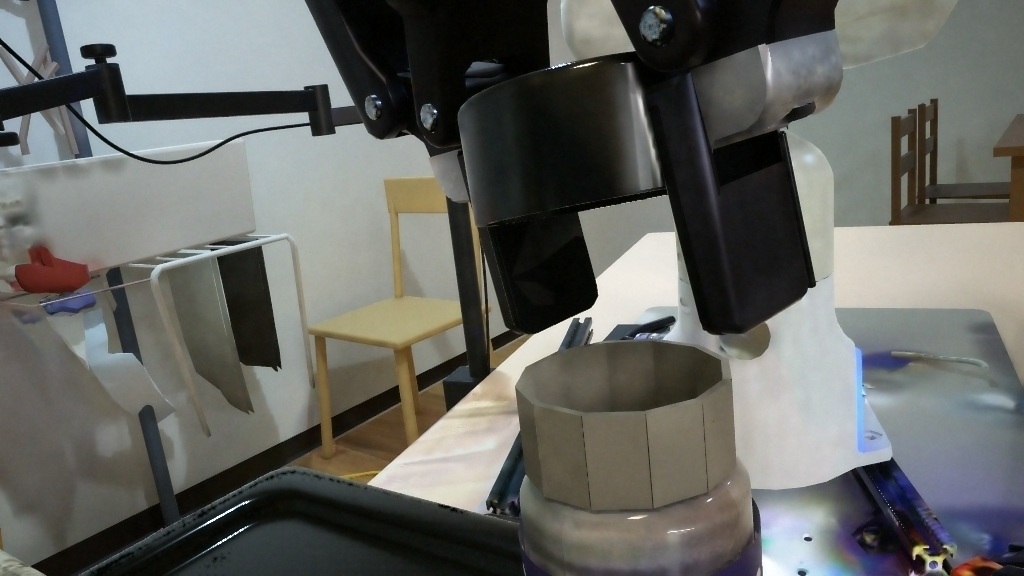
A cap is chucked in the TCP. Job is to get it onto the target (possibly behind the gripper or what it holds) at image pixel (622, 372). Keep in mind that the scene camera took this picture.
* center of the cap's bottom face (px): (602, 209)
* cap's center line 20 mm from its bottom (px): (585, 92)
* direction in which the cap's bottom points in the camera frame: [0.15, 0.99, 0.08]
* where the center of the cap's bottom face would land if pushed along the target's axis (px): (616, 376)
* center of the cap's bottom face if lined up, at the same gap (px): (607, 207)

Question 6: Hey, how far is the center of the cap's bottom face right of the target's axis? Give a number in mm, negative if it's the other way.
-1.0

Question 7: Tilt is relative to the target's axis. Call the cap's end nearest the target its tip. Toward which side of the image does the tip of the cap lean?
Right

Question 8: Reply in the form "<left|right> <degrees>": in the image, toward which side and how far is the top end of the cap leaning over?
left 3.0

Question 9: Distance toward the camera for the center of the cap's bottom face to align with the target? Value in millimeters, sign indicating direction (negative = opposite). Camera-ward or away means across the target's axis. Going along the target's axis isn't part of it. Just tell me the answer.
-1.6

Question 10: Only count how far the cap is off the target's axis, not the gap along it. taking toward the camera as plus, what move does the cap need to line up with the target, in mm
-1.6 mm

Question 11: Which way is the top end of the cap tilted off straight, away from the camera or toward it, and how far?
Away from the camera, 8.5 degrees

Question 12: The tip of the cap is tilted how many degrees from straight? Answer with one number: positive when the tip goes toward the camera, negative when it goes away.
+8.5°
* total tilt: 9.0 deg
